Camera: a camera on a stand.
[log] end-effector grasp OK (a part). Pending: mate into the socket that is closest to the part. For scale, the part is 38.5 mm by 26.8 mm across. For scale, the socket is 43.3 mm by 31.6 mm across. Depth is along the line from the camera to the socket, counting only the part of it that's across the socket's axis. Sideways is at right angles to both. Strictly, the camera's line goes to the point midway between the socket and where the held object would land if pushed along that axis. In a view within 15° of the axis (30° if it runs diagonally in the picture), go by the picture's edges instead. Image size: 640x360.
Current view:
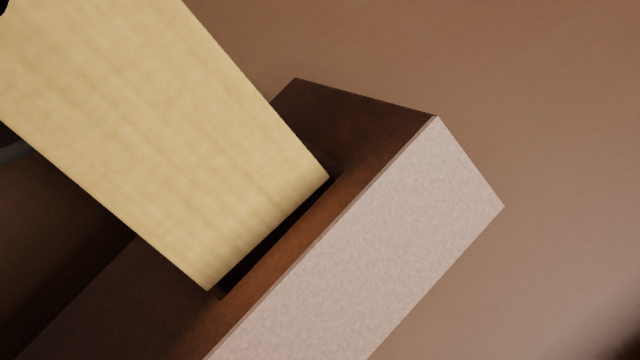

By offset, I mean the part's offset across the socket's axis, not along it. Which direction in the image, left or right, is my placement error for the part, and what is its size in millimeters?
Left, 1.7 mm
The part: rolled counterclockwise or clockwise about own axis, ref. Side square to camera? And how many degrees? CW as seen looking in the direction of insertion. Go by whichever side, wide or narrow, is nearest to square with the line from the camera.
clockwise, 4°
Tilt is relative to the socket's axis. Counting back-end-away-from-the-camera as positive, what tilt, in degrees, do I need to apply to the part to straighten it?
9 degrees
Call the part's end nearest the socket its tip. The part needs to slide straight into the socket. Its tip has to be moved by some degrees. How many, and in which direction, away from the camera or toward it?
9 degrees, toward the camera.
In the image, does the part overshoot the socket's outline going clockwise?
Yes.
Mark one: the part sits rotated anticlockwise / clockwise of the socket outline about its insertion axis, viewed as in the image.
clockwise
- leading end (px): (249, 208)
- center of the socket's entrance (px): (262, 212)
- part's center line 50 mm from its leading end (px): (103, 63)
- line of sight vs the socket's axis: 64°
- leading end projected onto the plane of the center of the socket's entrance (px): (258, 217)
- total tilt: 9°
